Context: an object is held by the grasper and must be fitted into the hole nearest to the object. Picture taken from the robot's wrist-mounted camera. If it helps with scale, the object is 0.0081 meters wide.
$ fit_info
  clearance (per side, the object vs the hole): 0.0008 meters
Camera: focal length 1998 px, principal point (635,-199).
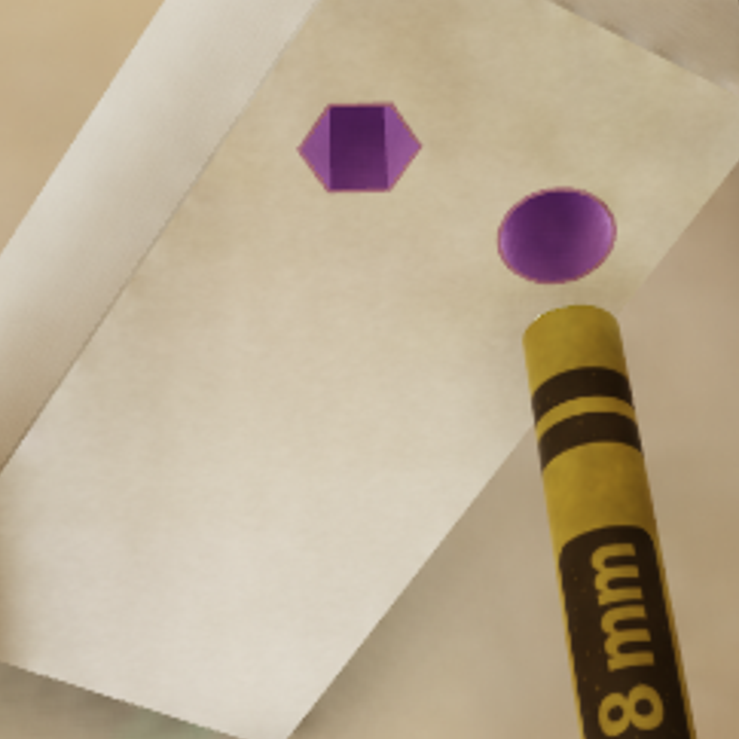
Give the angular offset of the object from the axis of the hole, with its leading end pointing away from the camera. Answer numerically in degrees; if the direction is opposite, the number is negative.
-15.3
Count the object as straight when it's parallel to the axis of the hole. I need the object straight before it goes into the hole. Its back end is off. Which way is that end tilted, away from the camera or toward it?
Away from the camera.
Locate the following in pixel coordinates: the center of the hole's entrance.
(556,236)
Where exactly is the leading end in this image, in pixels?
(570,331)
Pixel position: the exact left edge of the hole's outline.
(501,246)
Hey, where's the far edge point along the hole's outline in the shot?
(564,279)
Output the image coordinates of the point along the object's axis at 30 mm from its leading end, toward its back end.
(629,688)
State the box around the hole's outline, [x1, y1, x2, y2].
[501, 191, 611, 280]
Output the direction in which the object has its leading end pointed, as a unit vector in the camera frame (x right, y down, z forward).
[-0.17, -0.65, 0.74]
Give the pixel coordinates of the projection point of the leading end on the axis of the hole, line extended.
(573,330)
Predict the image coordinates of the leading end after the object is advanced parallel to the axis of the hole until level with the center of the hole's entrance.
(554,237)
